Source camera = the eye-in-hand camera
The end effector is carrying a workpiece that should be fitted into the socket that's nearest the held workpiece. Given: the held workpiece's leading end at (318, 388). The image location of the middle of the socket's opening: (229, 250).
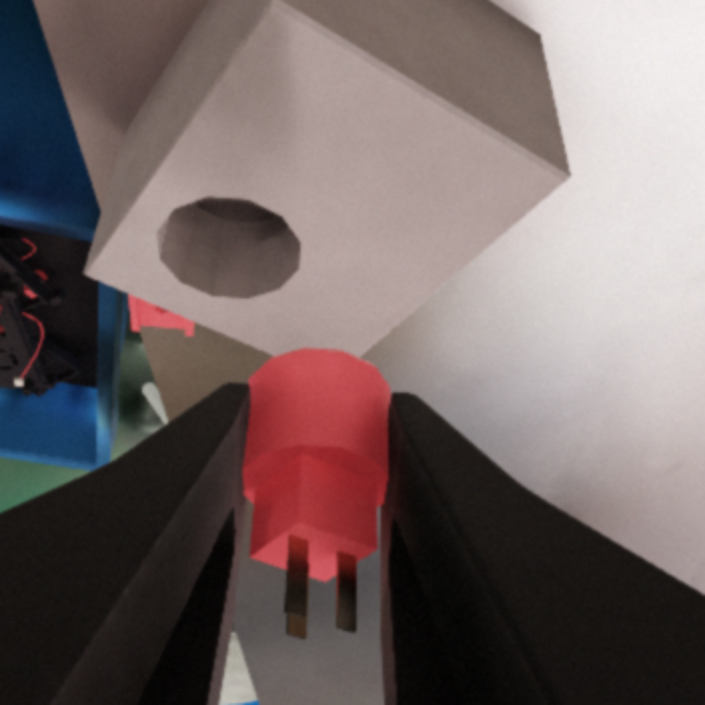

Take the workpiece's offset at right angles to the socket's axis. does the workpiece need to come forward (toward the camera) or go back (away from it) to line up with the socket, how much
back, 9.1 mm

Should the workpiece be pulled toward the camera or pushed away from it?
pushed

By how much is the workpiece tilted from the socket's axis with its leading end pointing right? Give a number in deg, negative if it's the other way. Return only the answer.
-1

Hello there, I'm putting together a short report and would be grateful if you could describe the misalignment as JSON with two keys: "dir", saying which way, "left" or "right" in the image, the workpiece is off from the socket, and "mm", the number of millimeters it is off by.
{"dir": "right", "mm": 13.9}

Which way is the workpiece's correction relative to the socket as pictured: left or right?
Left

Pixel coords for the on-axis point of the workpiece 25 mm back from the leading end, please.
(311, 585)

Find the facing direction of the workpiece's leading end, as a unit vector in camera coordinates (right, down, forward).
[0.03, -0.74, 0.67]

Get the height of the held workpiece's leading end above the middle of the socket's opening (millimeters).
30.0 mm

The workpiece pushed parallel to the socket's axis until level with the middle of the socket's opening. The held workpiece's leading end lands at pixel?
(327, 217)

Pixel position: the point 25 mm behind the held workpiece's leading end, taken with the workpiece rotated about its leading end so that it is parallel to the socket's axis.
(308, 586)

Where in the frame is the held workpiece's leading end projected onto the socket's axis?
(203, 418)
